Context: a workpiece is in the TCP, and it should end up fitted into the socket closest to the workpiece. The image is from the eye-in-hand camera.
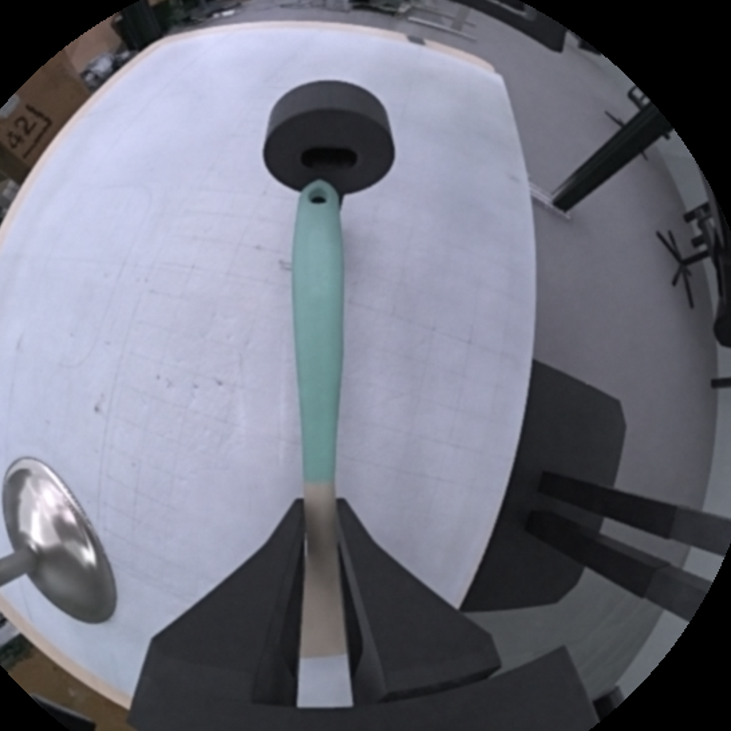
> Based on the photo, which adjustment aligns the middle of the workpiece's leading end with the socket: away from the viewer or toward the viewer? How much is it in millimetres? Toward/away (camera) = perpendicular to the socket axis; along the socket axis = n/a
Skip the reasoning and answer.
toward, 10.2 mm
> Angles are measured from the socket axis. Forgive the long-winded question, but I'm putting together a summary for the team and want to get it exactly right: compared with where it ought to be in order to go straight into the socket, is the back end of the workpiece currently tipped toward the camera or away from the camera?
Away
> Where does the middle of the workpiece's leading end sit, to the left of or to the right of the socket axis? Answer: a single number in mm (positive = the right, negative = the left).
-3.5
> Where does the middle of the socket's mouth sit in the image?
[329, 158]
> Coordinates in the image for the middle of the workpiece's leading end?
[319, 183]
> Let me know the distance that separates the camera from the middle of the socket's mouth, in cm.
11.6 cm
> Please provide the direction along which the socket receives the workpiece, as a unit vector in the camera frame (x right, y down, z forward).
[-0.01, -1.00, 0.05]
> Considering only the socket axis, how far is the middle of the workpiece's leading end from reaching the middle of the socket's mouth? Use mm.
4.1 mm
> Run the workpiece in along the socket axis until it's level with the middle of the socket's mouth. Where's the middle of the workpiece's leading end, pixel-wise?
[319, 176]
